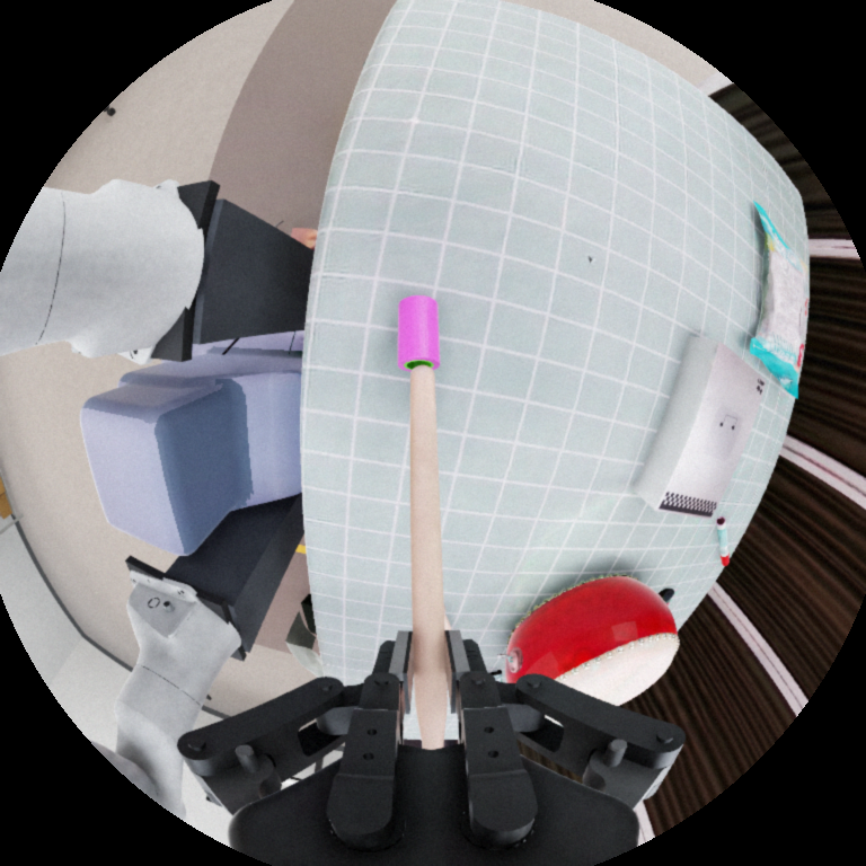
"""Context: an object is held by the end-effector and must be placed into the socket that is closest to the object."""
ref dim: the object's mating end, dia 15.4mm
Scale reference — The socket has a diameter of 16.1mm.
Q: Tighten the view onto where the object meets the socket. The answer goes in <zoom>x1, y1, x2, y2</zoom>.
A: <zoom>370, 330, 490, 450</zoom>
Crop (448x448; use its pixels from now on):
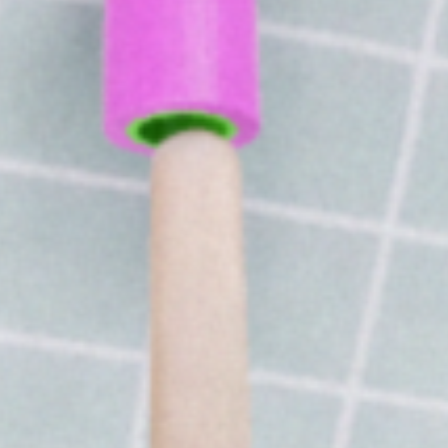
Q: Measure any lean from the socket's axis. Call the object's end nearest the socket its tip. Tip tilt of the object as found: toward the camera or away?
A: As found, the tip is tilted 20° away from the camera.
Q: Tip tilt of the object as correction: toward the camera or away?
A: As correction, the tip should be tilted 20° toward the camera.
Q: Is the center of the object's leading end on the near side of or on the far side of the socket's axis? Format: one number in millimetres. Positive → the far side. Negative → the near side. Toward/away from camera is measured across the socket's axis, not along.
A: -2
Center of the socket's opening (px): (182, 131)
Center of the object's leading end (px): (195, 149)
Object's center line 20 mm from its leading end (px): (197, 243)
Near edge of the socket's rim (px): (181, 114)
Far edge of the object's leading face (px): (195, 173)
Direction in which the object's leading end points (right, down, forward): [-0.03, -0.88, 0.48]
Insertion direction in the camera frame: [-0.03, -0.99, 0.15]
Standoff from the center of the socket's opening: 4 mm
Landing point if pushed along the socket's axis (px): (194, 127)
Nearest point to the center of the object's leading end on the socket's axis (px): (182, 153)
